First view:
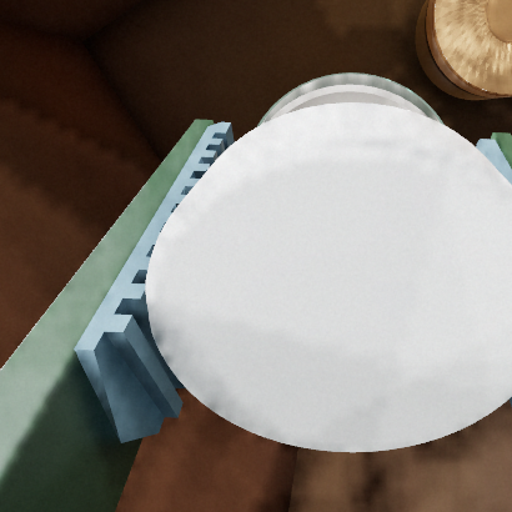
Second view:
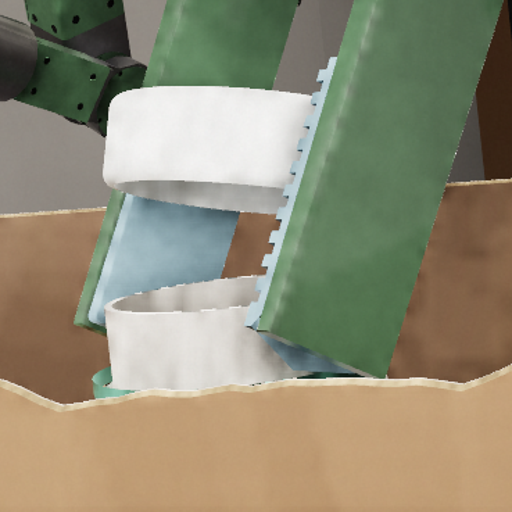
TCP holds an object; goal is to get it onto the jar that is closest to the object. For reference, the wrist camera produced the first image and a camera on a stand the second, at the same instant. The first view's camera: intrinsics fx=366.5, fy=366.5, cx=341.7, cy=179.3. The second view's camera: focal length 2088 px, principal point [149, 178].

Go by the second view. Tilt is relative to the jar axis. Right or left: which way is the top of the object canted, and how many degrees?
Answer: Right, 12 degrees

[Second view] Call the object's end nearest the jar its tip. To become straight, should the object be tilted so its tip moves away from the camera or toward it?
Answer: It should be tilted so its tip moves away from the camera.

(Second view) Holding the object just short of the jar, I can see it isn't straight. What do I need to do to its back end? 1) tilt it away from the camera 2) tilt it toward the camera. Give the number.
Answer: 2

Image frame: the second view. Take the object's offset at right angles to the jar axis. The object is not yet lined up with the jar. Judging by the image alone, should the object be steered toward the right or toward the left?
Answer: Toward the left

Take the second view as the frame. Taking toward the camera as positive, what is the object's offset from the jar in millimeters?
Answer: -4.2 mm

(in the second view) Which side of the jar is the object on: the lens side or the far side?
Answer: the far side

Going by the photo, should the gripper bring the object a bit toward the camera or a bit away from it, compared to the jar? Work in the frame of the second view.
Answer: A bit toward the camera, 4.2 mm.
